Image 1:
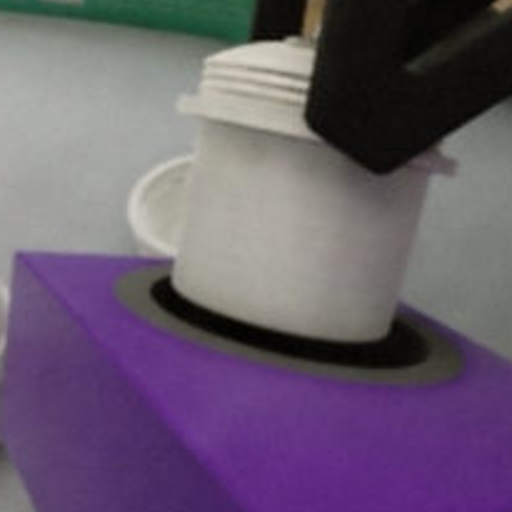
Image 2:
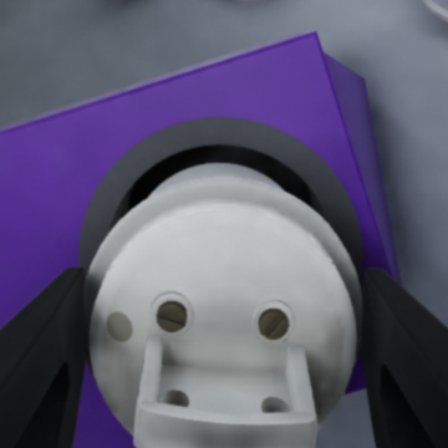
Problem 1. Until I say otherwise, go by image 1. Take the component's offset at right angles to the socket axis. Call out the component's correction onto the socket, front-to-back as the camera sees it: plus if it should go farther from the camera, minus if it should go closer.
+1 mm

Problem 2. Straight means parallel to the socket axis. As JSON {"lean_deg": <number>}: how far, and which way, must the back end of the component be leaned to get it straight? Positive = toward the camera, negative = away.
{"lean_deg": 2}

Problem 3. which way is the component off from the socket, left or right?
left
